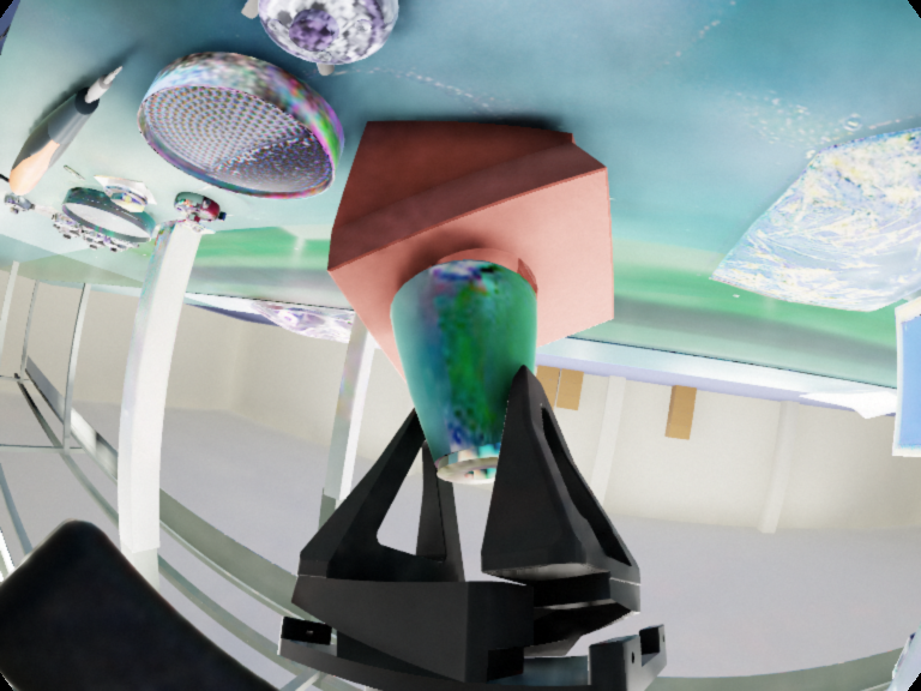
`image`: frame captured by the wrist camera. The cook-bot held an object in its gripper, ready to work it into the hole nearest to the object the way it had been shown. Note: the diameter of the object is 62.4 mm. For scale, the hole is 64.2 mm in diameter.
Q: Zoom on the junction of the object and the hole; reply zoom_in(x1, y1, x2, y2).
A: zoom_in(250, 160, 620, 530)
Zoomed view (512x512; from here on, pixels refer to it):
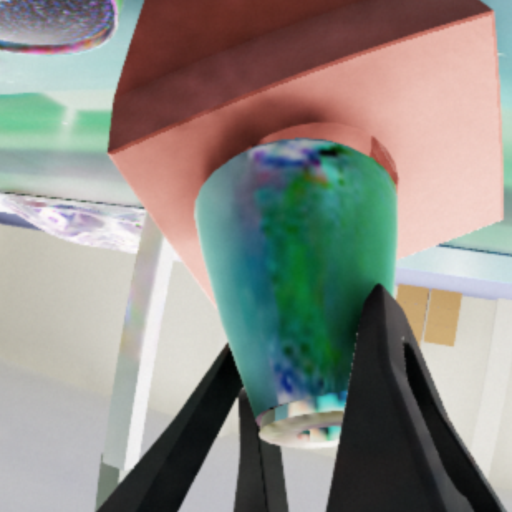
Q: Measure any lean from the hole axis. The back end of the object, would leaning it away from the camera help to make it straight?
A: No
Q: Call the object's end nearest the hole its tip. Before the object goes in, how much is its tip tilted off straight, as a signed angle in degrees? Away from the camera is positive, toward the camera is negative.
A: -7°
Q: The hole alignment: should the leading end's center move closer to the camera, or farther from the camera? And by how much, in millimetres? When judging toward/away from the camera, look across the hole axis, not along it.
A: farther, 9.4 mm
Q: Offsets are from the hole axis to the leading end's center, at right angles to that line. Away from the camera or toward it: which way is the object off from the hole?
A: toward
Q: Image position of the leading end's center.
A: [295, 204]
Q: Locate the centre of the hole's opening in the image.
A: [307, 204]
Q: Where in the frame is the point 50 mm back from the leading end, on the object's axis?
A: [309, 351]
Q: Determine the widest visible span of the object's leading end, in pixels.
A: 189 px
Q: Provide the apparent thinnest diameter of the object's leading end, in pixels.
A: 121 px
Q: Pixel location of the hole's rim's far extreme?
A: [327, 263]
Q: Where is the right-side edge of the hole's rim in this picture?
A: [398, 173]
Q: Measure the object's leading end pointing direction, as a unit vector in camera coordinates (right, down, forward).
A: [-0.07, -0.82, 0.57]
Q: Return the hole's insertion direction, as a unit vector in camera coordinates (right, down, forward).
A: [-0.21, -0.71, 0.67]
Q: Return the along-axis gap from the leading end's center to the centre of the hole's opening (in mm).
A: 8.3 mm
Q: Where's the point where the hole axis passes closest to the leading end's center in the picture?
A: [313, 220]
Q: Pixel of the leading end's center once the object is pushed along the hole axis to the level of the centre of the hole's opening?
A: [290, 188]
